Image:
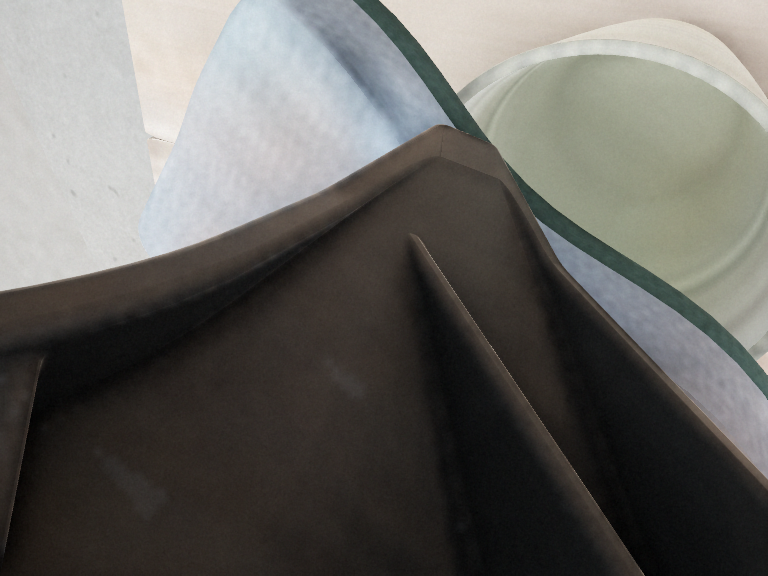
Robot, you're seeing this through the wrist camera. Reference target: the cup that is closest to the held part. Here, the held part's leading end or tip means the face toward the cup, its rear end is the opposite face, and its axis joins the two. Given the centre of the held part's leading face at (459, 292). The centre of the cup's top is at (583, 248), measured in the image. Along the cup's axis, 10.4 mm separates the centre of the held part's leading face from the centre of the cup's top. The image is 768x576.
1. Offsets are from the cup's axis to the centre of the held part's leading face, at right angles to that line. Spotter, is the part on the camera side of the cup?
No

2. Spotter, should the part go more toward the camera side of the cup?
Yes

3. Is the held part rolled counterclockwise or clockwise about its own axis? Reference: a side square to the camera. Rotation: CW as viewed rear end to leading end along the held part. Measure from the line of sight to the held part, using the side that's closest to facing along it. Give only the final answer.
clockwise

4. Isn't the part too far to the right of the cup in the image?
No

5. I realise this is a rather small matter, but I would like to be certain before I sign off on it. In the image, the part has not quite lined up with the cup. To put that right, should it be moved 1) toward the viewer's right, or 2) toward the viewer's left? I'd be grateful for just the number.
1

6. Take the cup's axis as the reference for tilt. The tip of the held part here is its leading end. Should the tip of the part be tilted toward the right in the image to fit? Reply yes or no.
no

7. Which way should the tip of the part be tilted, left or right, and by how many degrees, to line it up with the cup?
Left, 3.8 degrees

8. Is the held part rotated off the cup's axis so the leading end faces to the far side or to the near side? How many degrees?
far side, 1.1°

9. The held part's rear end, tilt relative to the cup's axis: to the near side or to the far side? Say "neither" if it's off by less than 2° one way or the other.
neither
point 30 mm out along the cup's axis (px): (544, 334)
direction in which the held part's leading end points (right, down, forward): [0.49, -0.46, 0.74]
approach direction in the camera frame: [0.44, -0.51, 0.74]
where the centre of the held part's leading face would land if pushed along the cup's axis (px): (476, 267)
